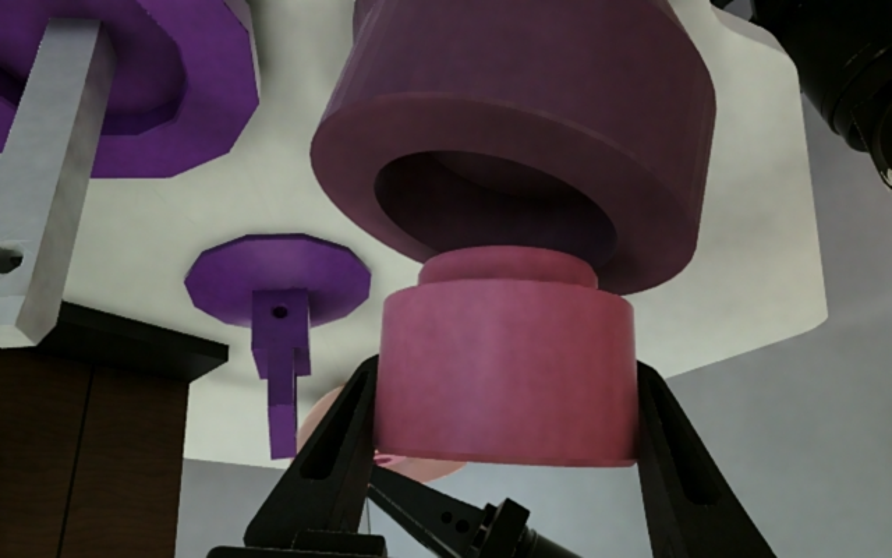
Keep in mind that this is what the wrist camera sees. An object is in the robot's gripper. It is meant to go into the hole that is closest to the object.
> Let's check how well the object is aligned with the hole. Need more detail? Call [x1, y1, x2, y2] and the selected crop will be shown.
[220, 0, 760, 540]
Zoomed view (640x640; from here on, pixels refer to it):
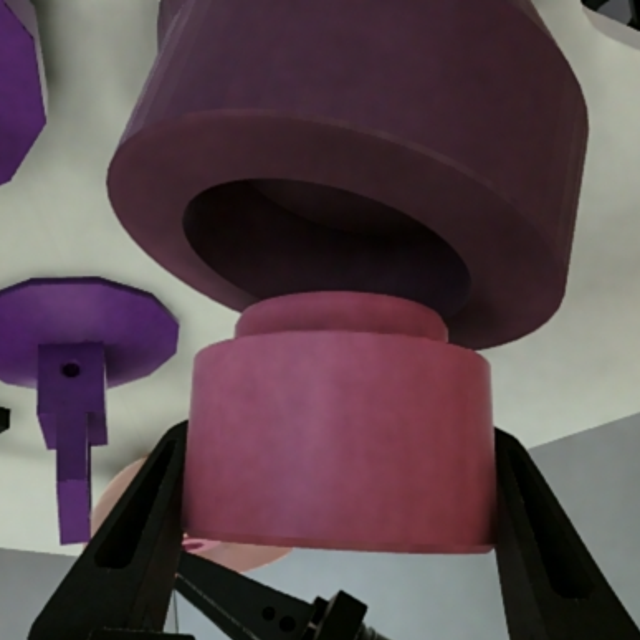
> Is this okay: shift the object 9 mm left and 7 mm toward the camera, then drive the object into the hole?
No. Swing the object's back end 14 deg left and 4 deg toward the camera, pivoting on its leading end. Then make that move, and slide it straight in.
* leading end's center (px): (339, 323)
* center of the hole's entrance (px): (321, 266)
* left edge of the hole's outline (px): (183, 229)
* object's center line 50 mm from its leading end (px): (335, 516)
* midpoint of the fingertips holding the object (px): (336, 440)
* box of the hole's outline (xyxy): [182, 178, 470, 329]
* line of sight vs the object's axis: 74 deg
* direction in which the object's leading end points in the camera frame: [0.05, -0.96, 0.27]
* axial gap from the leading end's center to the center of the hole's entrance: 11 mm
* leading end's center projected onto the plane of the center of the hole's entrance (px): (349, 286)
